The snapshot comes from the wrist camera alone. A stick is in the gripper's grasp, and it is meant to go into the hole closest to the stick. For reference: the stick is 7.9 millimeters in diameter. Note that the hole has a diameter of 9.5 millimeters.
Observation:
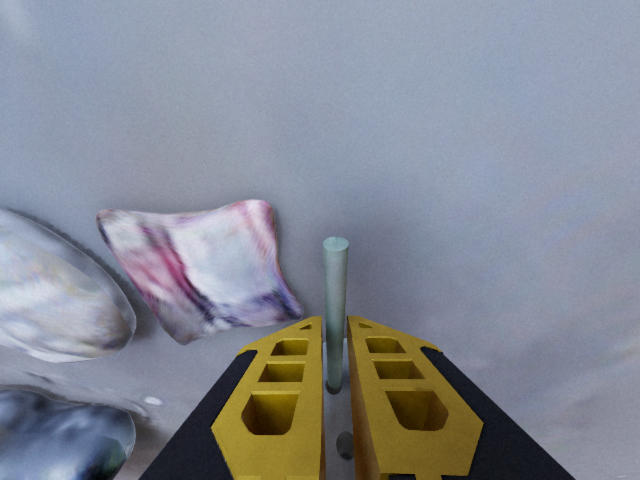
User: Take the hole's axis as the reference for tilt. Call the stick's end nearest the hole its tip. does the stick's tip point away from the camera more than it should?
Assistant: yes

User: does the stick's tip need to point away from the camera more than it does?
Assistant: no

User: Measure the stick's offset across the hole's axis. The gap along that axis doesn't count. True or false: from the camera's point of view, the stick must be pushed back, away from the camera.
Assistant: False

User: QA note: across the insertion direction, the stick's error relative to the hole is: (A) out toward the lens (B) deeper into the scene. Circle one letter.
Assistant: B
